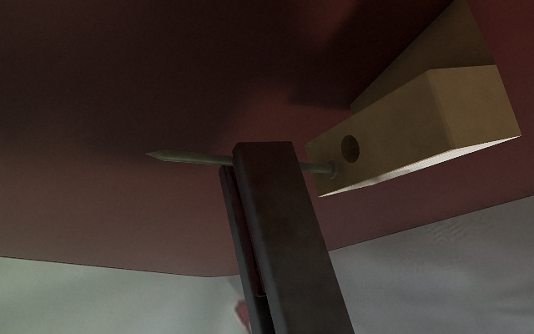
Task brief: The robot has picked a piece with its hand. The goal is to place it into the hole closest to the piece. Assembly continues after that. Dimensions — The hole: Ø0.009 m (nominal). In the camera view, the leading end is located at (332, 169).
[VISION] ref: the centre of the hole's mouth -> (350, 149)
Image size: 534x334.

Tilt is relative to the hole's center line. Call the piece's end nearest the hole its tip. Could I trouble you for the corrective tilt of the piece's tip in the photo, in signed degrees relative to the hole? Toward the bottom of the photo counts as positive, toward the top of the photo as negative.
-14°

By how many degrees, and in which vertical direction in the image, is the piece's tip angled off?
14° down

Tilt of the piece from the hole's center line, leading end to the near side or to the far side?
Near side

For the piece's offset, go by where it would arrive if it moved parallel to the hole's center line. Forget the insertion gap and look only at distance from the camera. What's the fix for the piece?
Move it toward the camera.

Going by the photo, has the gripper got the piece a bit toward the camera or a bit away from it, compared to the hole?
A bit away from the camera, 6.1 mm.

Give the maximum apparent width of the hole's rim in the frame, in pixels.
29 px

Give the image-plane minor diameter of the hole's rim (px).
18 px

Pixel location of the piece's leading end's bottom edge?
(332, 178)

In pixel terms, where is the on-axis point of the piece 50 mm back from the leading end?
(181, 156)

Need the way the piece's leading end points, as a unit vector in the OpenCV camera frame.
[0.91, 0.07, 0.40]

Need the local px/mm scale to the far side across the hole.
2.0

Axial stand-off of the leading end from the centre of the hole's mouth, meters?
0.0037 m

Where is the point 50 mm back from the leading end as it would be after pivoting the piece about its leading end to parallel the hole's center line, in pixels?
(186, 198)

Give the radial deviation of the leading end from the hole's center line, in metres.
0.0082 m
